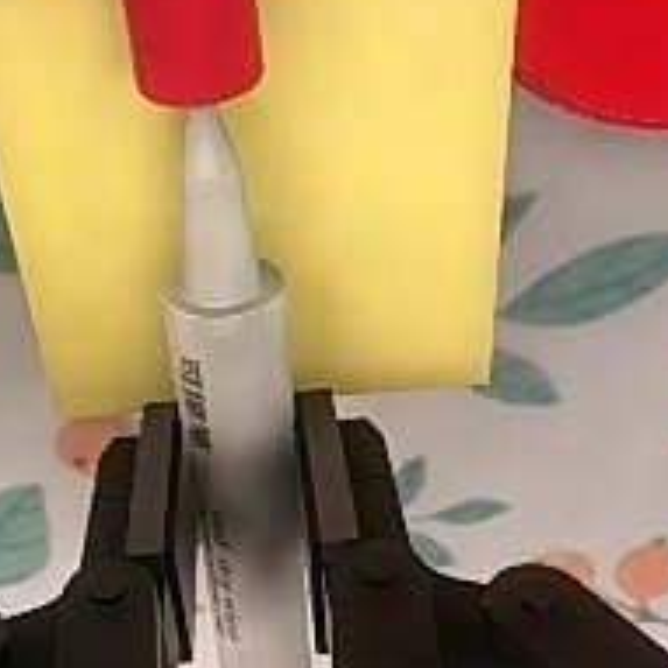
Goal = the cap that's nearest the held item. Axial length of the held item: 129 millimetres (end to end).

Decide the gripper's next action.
It's lined up and straight, so slide it straight in.
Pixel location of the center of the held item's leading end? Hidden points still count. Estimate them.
[202, 104]
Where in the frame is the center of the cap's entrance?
[201, 85]
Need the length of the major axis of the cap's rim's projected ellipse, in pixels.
108
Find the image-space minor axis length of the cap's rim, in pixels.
39
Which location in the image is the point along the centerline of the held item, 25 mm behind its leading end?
[222, 278]
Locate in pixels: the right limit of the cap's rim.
[255, 77]
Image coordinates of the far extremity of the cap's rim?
[198, 66]
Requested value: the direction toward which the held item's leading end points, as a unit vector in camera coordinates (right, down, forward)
[-0.10, -0.79, -0.60]
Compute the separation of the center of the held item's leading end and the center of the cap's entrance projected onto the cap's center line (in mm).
3.0
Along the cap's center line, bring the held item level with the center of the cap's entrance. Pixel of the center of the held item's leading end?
[199, 80]
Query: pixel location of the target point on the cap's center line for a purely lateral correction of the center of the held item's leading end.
[204, 109]
